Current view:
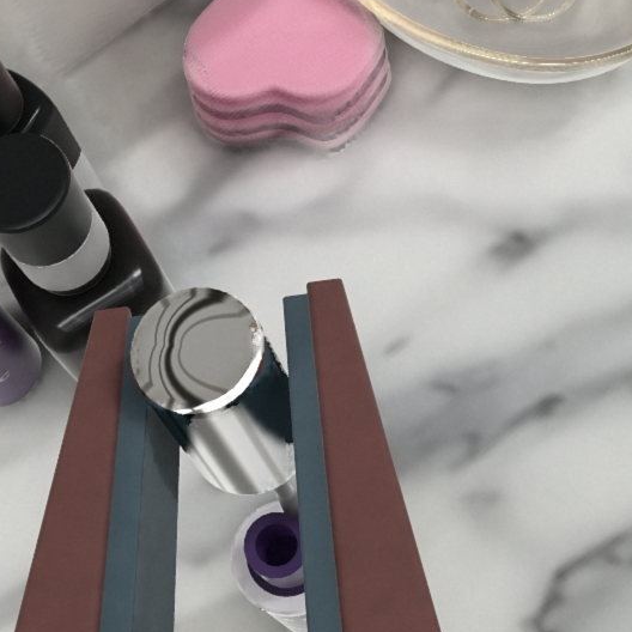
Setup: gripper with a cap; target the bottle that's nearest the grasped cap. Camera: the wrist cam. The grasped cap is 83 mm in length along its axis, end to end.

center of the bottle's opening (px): (276, 545)
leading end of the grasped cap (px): (295, 508)
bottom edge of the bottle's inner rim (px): (276, 566)
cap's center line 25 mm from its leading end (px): (274, 474)
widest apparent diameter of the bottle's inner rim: 43 px
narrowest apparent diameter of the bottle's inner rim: 42 px
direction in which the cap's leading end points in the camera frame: [0.20, 0.32, 0.93]
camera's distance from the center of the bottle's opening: 21.4 cm

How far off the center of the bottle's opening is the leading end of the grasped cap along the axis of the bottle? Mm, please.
Unclear from nearly end-on: about 0 to 4 mm. A side view would help.
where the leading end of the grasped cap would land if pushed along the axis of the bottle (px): (296, 509)

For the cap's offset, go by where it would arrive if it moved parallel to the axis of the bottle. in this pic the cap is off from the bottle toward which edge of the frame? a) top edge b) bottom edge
a

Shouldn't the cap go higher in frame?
No

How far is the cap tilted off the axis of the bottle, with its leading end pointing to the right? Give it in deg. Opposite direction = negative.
+1

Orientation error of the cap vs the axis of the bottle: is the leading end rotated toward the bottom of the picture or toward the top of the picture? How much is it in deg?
0°
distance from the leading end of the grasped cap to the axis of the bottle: 7 mm
